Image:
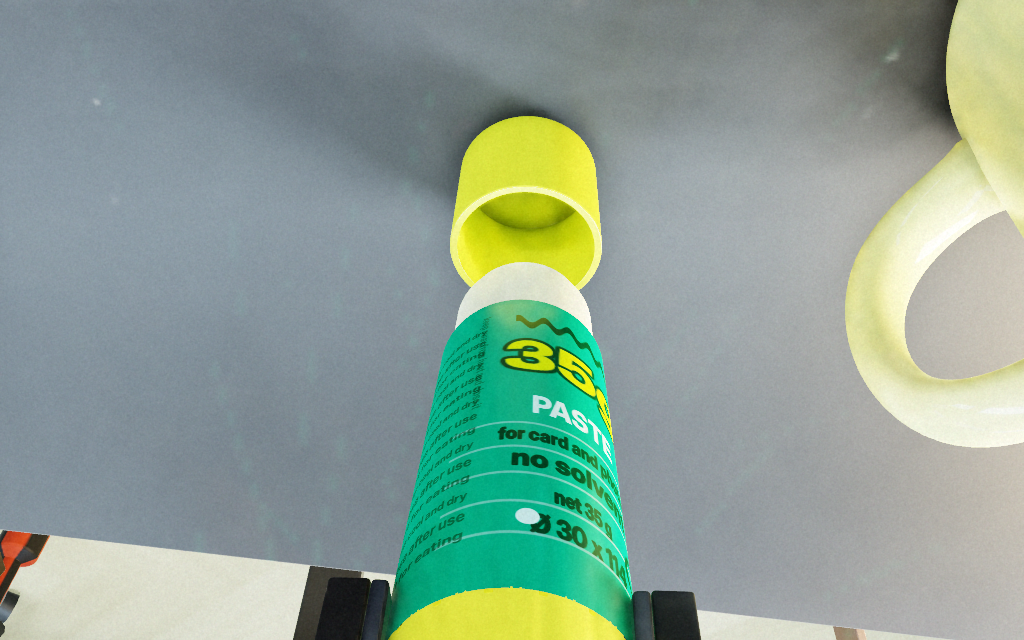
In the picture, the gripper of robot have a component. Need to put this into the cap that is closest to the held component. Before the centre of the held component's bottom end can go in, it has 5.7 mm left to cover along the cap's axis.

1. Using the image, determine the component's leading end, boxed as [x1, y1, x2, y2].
[464, 260, 584, 368]
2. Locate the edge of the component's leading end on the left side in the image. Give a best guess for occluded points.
[464, 314]
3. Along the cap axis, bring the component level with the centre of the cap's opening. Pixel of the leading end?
[524, 298]
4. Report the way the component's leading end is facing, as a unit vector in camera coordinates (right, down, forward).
[0.03, -0.44, 0.90]
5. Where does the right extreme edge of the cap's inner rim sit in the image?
[594, 251]
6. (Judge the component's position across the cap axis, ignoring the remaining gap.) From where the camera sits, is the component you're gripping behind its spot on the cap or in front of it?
Behind
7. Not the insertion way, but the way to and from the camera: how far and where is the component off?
12.8 mm too far from the camera
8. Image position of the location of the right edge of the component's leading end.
[584, 318]
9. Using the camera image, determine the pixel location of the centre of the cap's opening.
[525, 249]
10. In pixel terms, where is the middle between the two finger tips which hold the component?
[511, 633]
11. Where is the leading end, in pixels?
[524, 316]
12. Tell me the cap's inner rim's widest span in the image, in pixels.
137 px
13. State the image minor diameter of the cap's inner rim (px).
109 px
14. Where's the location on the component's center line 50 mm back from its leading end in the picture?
[518, 457]
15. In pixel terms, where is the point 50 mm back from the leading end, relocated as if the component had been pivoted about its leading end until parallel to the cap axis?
[518, 518]
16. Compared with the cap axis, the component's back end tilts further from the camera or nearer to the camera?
Nearer
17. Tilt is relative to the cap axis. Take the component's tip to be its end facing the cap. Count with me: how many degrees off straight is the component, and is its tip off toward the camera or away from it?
15 degrees, away from the camera.
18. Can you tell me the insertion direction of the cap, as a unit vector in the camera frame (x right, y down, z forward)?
[0.03, -0.66, 0.75]
